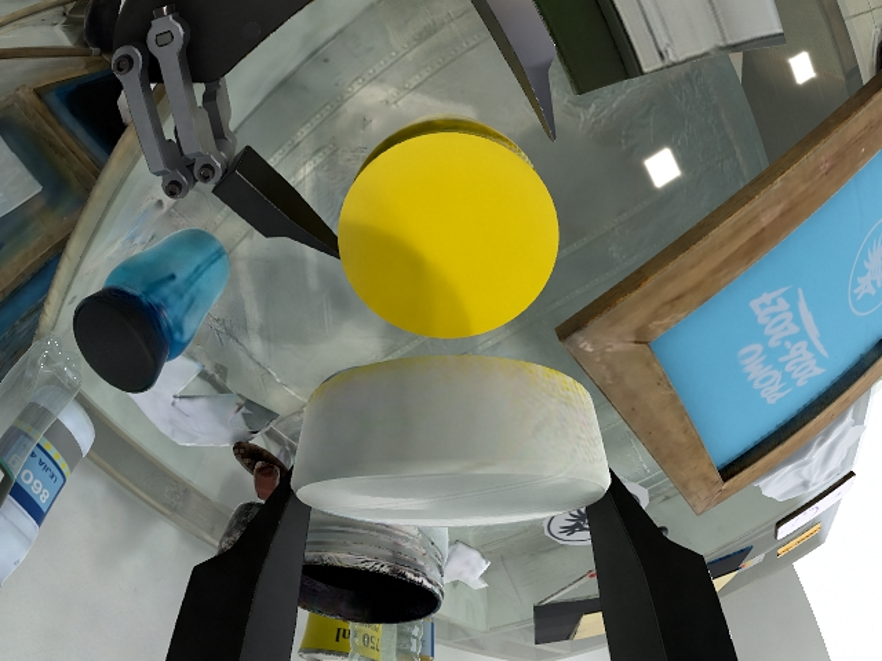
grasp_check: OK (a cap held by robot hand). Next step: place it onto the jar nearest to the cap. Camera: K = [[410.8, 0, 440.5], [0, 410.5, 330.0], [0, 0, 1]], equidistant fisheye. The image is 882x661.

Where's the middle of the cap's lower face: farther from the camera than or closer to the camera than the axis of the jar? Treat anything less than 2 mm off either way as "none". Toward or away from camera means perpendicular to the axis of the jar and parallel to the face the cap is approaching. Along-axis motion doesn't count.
Farther
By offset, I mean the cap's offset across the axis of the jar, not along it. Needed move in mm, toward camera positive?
25.1 mm
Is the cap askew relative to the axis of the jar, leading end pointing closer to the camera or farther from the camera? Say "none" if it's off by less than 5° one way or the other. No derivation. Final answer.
Closer
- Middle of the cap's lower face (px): (449, 427)
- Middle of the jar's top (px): (448, 245)
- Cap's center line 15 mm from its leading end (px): (450, 500)
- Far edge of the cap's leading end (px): (451, 465)
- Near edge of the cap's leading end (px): (446, 354)
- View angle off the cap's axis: 69°
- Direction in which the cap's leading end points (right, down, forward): [0.00, -0.83, 0.56]
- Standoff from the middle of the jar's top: 34.6 mm
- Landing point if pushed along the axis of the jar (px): (448, 333)
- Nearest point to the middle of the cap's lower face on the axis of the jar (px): (451, 320)
